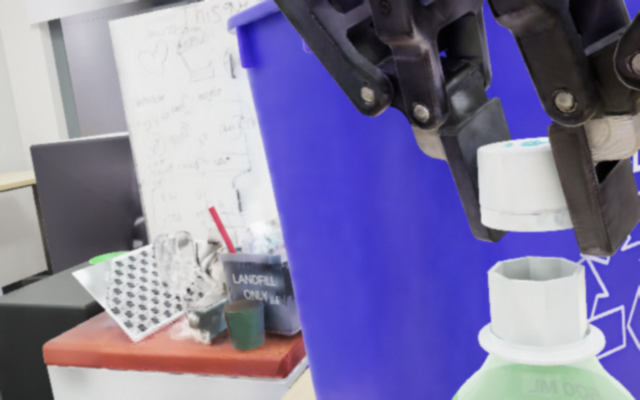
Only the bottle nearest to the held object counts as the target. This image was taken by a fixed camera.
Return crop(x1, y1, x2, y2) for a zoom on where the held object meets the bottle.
crop(380, 100, 640, 360)
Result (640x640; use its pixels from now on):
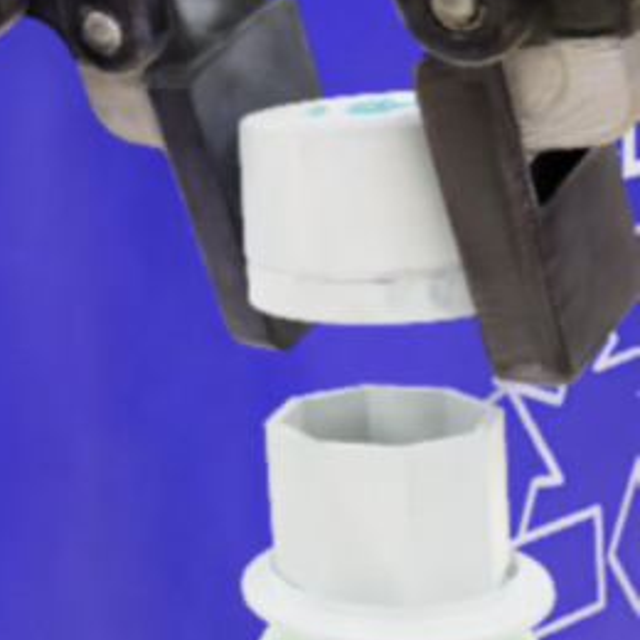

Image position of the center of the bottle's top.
(382, 415)

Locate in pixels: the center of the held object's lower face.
(389, 293)

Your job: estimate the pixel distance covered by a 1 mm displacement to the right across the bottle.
9.8

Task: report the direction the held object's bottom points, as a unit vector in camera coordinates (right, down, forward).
[0.12, 0.98, 0.16]

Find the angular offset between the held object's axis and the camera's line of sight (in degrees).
77°

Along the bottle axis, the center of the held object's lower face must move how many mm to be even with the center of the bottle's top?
12 mm

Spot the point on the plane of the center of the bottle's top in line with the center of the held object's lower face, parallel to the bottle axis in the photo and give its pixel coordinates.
(394, 399)

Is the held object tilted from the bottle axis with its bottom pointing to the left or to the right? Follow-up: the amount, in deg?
0°

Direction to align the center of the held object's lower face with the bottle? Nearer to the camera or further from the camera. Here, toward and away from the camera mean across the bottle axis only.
Nearer

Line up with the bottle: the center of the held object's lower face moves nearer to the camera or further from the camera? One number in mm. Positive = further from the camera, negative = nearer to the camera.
-6

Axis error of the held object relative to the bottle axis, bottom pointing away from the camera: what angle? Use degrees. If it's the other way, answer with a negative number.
0
